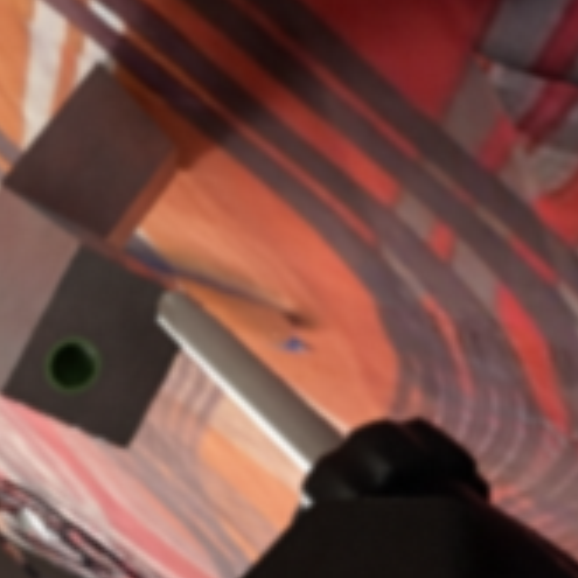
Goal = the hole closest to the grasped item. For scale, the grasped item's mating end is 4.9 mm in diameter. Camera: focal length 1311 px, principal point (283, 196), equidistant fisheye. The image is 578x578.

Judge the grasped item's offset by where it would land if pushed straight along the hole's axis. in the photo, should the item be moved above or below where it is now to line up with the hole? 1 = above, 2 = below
2
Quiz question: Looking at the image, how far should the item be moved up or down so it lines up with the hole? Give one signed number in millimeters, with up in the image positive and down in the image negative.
-11.2 mm
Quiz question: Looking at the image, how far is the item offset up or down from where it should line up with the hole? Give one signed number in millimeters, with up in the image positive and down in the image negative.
+11.2 mm
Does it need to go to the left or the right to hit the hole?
left
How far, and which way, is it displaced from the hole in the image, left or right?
7.6 mm right
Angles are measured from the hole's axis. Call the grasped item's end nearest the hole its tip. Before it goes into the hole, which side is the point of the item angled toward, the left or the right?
It's angled toward the left.
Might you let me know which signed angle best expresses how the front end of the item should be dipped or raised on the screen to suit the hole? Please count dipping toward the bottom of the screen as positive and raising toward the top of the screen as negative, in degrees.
+8°
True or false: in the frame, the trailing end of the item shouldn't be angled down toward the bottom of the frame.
True
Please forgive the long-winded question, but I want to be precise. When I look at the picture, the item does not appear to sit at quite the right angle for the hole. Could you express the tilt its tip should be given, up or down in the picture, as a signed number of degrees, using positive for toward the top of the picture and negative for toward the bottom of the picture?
-8°
